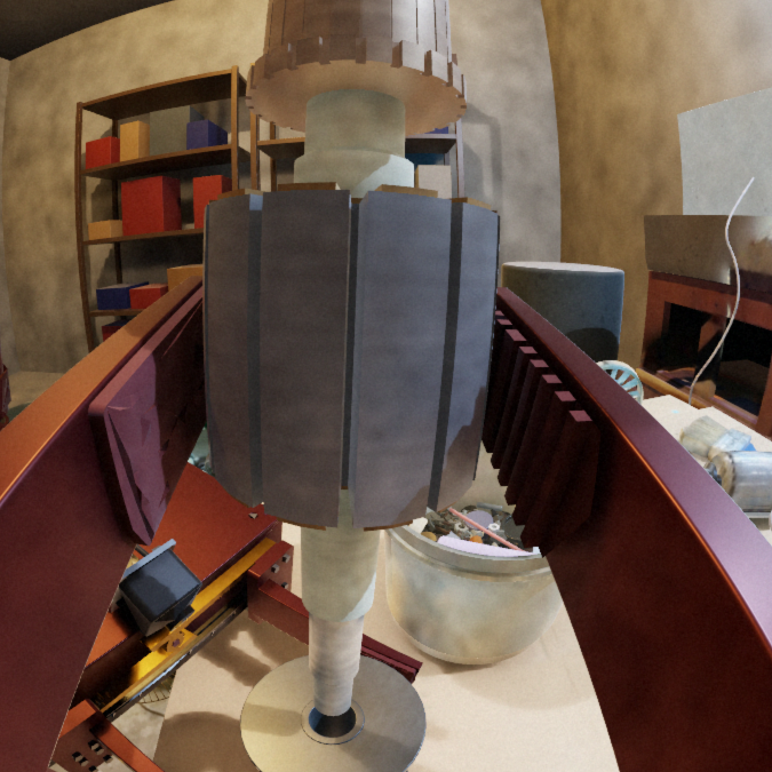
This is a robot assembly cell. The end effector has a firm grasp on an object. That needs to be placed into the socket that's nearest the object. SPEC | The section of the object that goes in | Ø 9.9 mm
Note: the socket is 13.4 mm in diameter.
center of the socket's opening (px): (332, 718)
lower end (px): (332, 703)
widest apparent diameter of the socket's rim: 47 px
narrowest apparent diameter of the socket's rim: 36 px
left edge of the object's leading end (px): (313, 704)
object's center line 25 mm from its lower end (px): (334, 652)
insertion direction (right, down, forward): [0.03, 0.98, 0.22]
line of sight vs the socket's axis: 26.3 degrees
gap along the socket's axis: 15 mm
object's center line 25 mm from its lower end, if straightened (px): (328, 657)

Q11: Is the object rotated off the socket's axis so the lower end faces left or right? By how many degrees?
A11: 3.7 degrees left

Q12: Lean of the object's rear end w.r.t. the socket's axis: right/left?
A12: right

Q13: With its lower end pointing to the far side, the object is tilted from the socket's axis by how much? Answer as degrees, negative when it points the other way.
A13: -3.0

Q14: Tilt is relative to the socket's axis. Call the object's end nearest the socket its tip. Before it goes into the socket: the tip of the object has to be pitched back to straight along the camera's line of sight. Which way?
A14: Away from the lens

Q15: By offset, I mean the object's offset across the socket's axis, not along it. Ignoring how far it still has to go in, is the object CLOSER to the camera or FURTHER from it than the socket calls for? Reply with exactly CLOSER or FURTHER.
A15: CLOSER

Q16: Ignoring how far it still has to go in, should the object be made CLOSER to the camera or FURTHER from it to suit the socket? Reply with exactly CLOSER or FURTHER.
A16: FURTHER
